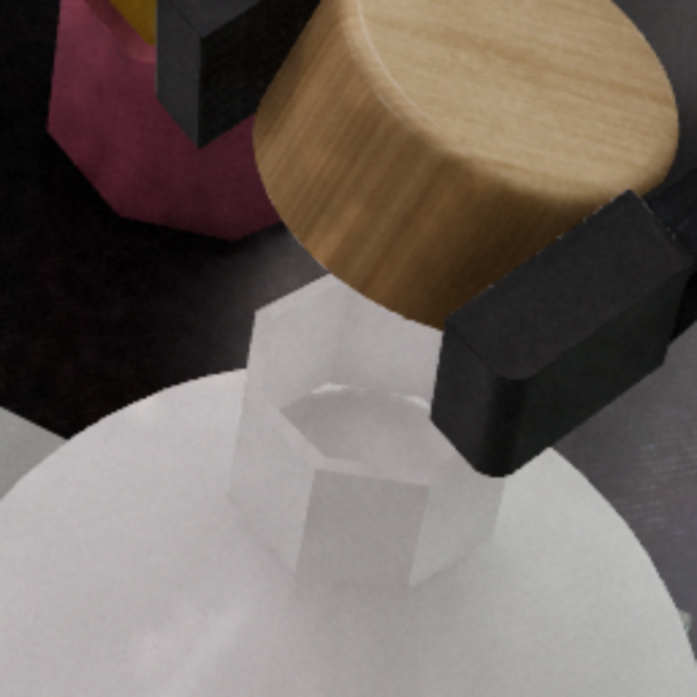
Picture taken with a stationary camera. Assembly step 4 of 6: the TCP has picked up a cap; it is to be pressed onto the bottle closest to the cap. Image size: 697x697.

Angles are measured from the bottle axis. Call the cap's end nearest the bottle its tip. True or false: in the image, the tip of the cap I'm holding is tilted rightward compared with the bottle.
False

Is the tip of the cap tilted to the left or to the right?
The tip is tilted to the left.

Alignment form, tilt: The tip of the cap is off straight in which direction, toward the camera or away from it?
The tip is off straight by 5° toward the camera.

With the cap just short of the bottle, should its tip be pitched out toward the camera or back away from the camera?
Back away from the camera
